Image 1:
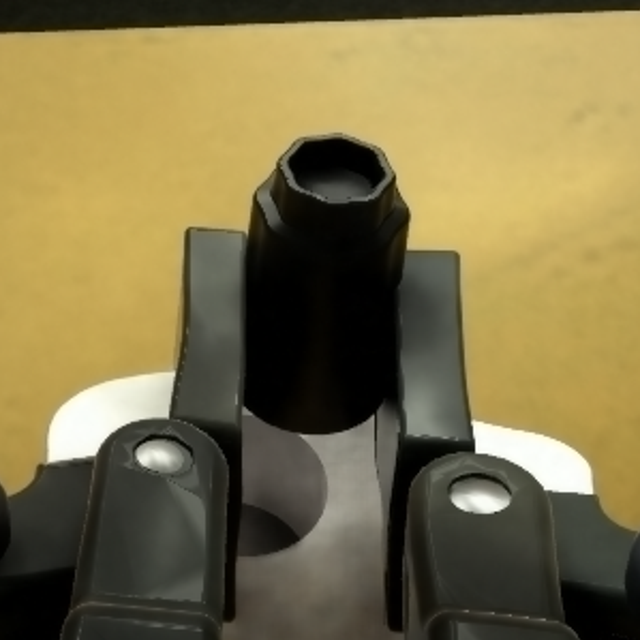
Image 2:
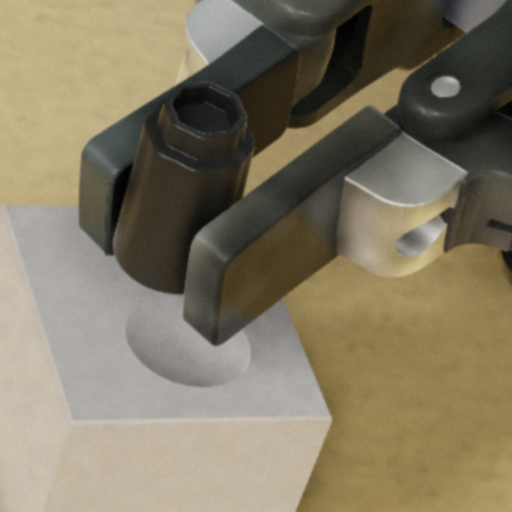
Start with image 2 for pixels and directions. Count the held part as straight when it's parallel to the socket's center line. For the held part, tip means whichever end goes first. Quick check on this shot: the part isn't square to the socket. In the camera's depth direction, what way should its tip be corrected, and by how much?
Toward the camera, 6°
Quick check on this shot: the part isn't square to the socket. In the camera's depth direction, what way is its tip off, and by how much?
Away from the camera, 6°
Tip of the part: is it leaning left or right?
Right.
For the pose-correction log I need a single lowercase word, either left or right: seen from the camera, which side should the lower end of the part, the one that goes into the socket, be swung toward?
left
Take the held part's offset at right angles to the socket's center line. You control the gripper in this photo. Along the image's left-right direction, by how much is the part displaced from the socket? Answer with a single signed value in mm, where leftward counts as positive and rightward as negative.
+7 mm
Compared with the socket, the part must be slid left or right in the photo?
Right
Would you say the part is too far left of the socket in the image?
Yes
